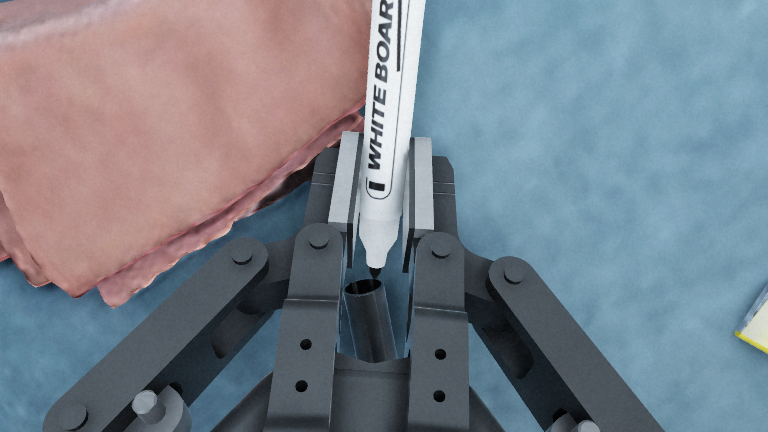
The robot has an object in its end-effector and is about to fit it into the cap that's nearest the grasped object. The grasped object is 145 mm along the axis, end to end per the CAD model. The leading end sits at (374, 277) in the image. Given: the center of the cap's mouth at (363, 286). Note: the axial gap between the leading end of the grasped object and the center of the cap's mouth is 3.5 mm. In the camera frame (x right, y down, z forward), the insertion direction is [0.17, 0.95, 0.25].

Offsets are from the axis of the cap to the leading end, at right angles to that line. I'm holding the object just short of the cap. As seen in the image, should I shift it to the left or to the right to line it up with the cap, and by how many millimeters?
To the left, 4.6 mm
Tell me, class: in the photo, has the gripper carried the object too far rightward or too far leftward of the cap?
It has carried it too far rightward.
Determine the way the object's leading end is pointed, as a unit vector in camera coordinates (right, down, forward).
[-0.08, 0.88, 0.47]
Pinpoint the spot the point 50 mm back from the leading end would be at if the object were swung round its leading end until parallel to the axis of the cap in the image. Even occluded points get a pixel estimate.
(348, 135)
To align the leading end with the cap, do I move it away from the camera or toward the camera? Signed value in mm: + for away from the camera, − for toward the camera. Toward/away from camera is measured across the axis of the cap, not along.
2.8
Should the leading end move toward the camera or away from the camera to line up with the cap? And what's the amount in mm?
Away, 2.8 mm
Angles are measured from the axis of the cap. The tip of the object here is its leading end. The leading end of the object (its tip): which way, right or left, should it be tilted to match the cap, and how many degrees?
Right, 13°
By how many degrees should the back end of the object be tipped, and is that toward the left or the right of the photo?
13°, toward the left.
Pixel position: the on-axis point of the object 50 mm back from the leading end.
(386, 141)
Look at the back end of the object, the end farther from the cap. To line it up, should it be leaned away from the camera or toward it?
Away
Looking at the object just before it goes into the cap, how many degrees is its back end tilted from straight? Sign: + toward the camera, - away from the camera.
+15°
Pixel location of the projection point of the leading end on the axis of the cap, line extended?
(361, 277)
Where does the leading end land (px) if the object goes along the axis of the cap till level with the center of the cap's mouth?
(376, 286)
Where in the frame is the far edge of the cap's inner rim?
(362, 279)
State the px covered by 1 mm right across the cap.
2.8
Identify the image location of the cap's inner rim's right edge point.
(381, 282)
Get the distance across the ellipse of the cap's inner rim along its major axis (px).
37 px
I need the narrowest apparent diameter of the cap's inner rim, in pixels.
14 px
